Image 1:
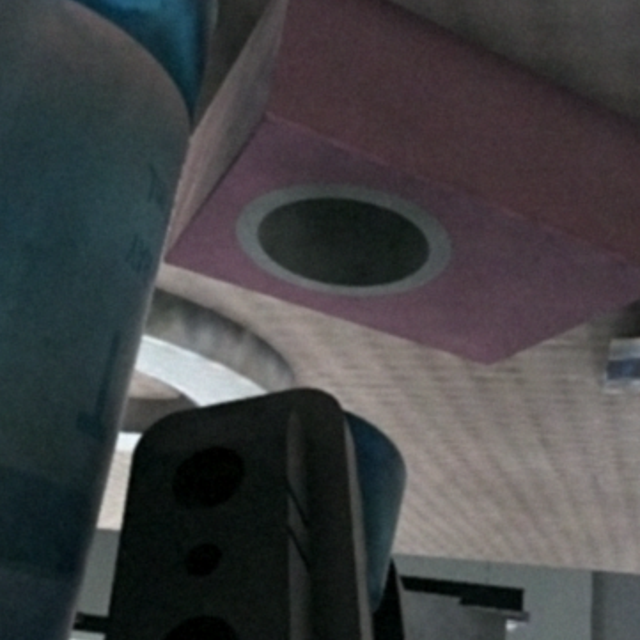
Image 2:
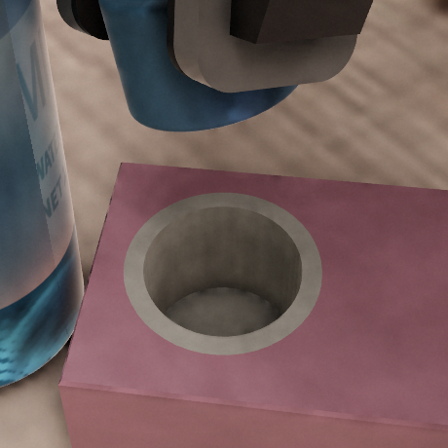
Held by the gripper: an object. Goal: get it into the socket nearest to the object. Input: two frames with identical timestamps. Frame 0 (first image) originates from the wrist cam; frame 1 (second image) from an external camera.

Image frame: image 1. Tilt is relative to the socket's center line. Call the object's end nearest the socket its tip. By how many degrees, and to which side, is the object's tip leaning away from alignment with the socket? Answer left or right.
7.4 degrees, right
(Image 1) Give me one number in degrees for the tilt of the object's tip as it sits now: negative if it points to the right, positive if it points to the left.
-7.4°
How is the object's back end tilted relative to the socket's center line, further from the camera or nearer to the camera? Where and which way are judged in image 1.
Nearer
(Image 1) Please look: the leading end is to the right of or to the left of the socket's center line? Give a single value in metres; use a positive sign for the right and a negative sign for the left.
0.000
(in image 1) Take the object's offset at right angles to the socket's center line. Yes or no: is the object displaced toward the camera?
Yes
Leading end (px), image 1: (312, 456)
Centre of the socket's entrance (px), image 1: (342, 246)
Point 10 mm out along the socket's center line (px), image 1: (333, 310)
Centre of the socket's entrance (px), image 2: (222, 267)
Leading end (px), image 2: (216, 90)
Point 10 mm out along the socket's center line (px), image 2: (222, 223)
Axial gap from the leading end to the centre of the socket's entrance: 0.032 m
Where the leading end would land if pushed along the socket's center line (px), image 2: (216, 248)
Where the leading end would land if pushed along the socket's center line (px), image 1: (345, 232)
